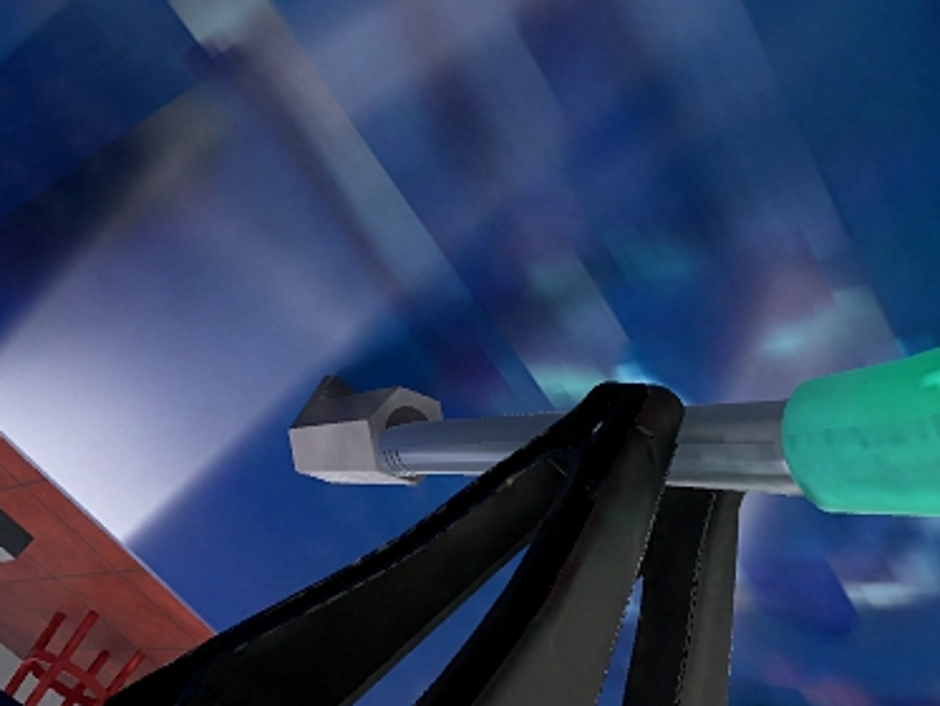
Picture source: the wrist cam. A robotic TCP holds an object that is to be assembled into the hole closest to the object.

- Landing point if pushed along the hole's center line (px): (391, 451)
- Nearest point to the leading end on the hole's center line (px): (413, 434)
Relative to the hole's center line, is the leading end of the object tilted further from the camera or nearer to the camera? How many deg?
0°
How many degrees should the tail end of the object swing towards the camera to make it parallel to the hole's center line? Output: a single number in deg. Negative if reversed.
0
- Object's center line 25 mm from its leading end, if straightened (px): (460, 448)
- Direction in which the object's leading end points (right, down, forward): [-0.56, 0.24, 0.80]
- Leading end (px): (395, 451)
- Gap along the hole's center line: 2 mm
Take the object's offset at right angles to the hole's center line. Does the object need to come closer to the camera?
No.
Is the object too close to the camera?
Yes.
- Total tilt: 0°
